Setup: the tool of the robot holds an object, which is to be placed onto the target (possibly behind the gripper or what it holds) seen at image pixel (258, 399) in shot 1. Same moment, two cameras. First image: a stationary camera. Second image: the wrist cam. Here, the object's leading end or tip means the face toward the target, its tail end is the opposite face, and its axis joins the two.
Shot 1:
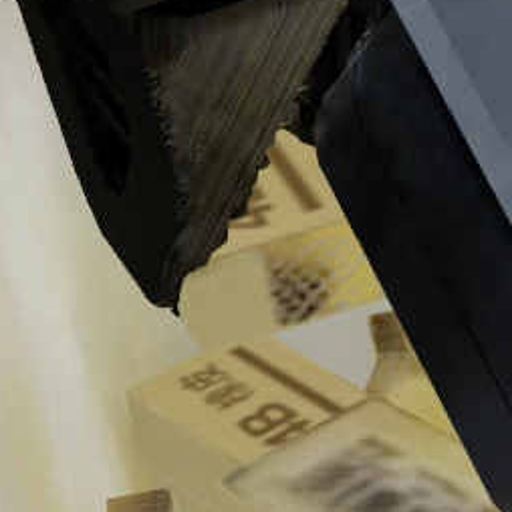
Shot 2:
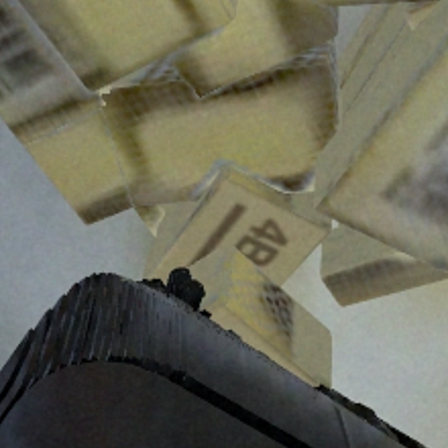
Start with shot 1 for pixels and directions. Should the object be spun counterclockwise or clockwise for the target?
Counterclockwise

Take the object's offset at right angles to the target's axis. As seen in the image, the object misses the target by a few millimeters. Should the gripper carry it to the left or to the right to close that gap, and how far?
To the left, 2.3 mm

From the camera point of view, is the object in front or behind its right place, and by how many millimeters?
Behind, 2.9 mm

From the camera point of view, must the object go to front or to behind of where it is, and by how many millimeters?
To front, 2.9 mm
